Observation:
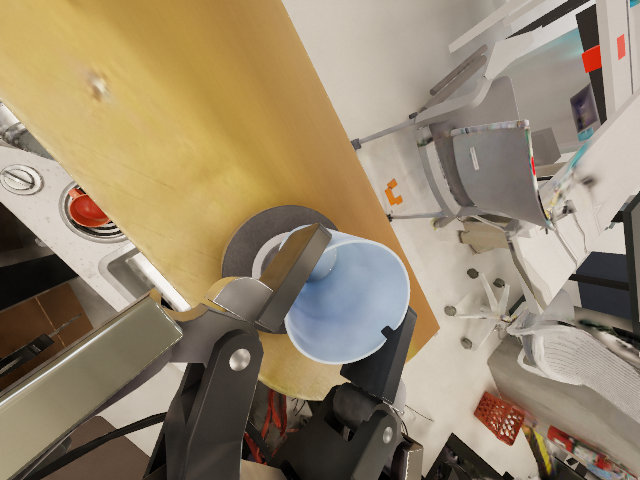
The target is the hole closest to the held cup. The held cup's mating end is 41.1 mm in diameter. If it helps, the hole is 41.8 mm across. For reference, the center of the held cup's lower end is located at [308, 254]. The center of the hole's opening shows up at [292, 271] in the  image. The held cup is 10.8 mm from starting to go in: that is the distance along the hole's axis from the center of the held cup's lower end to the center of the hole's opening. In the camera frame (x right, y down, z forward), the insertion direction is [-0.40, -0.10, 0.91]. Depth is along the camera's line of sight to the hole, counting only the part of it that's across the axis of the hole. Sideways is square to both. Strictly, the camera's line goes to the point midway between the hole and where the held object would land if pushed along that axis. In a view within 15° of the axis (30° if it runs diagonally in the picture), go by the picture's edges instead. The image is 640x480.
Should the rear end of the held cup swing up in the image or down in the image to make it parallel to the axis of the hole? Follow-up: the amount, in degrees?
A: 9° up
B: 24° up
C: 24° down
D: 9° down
A
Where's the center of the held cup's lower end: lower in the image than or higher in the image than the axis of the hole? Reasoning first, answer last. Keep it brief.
Leading end at [308, 254], hole at [292, 271]
Gap along the axis ≈ 10.8 mm
Pushed straight in, it lands at [302, 252]
Its miss has a component of 21.5 px up in the image
Scale that way ≈ 1.52 px/mm
Offset = 21.5 / 1.52 = 14.1 mm
Answer: Higher
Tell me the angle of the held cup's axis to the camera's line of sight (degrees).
22
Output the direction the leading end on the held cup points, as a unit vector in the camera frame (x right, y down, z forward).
[-0.29, -0.22, 0.93]
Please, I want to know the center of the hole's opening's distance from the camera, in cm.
15.5 cm
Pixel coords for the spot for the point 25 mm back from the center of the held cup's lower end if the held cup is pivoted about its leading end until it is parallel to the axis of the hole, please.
[325, 262]
